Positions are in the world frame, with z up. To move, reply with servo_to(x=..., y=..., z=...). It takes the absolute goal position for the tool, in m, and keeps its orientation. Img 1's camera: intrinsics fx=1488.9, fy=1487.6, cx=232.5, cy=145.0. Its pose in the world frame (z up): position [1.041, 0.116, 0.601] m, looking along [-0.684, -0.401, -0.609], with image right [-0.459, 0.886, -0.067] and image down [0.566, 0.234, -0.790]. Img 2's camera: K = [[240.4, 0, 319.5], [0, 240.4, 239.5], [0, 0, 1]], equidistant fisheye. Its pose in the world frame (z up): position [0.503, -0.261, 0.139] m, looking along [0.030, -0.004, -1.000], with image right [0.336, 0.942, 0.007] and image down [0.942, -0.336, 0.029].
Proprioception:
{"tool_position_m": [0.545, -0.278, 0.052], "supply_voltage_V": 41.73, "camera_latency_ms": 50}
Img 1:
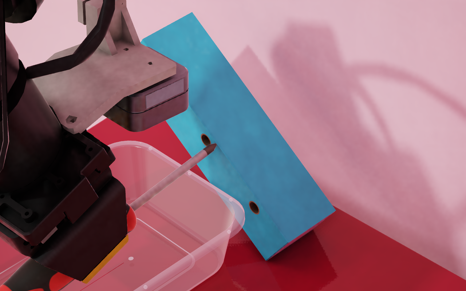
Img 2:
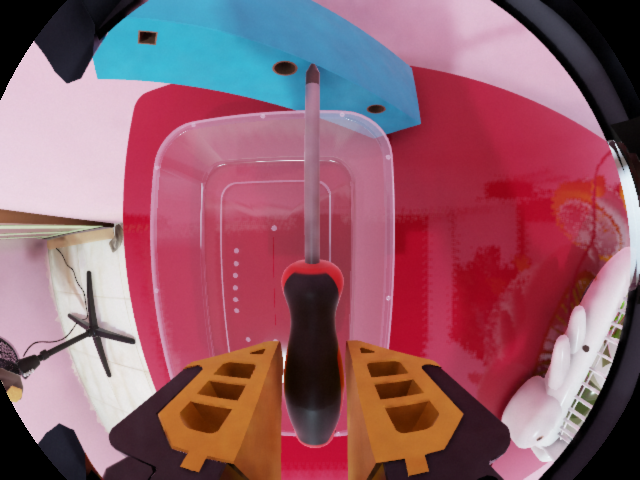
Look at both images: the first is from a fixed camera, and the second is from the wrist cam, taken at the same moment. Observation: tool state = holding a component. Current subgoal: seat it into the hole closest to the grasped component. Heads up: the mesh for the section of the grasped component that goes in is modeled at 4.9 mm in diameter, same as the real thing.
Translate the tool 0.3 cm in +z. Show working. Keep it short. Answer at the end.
Now at [0.545, -0.278, 0.052]
Move by [0.000, 0.000, 0.003]
x: 0.545 + 0.000 = 0.545
y: -0.278 + 0.000 = -0.278
z: 0.052 + 0.003 = 0.055
Answer: servo_to(x=0.545, y=-0.278, z=0.055)
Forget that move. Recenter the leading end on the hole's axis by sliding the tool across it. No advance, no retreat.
servo_to(x=0.542, y=-0.287, z=0.049)
